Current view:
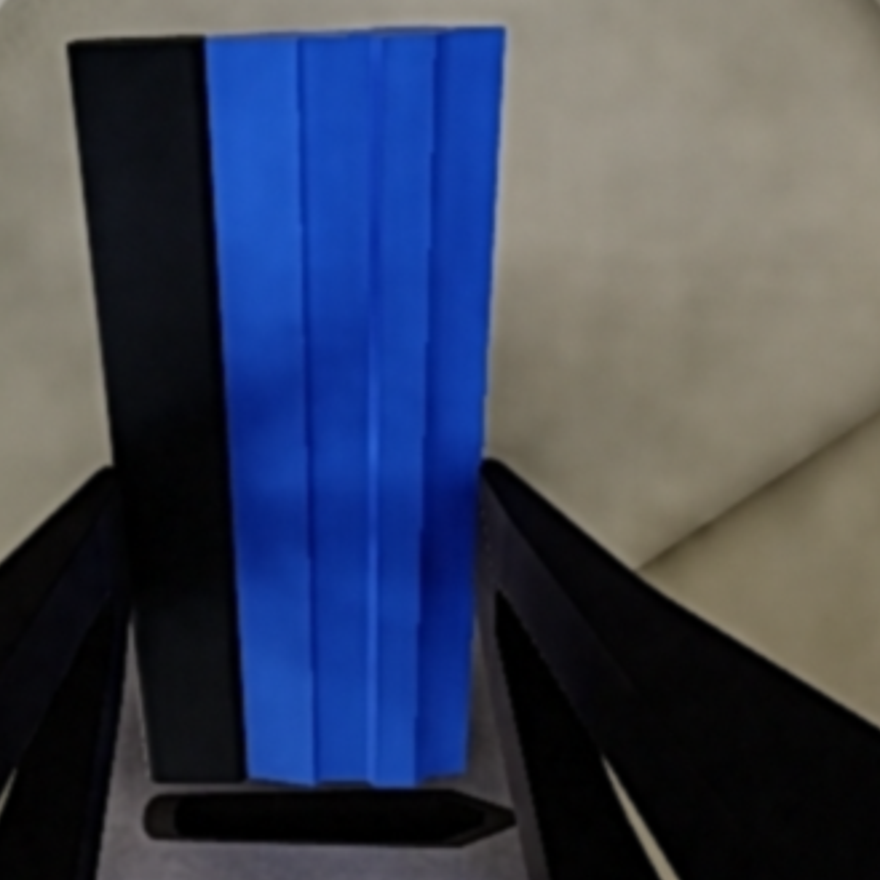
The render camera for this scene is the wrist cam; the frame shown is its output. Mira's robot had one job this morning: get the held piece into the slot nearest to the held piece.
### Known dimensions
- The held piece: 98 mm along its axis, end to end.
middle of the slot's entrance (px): (329, 817)
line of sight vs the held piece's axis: 38.7°
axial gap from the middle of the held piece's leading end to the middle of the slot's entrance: 11.2 mm
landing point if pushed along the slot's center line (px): (305, 817)
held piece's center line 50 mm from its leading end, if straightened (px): (298, 489)
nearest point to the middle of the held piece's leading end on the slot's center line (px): (329, 768)
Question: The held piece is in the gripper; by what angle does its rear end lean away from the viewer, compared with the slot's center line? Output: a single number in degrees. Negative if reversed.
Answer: +6.9
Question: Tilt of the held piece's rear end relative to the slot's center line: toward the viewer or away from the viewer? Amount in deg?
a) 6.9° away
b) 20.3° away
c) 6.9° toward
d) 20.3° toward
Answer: a
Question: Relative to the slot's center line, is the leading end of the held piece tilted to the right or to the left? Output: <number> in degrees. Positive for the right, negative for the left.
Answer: +0.5
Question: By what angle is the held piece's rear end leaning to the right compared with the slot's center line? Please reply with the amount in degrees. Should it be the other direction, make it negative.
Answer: -0.5
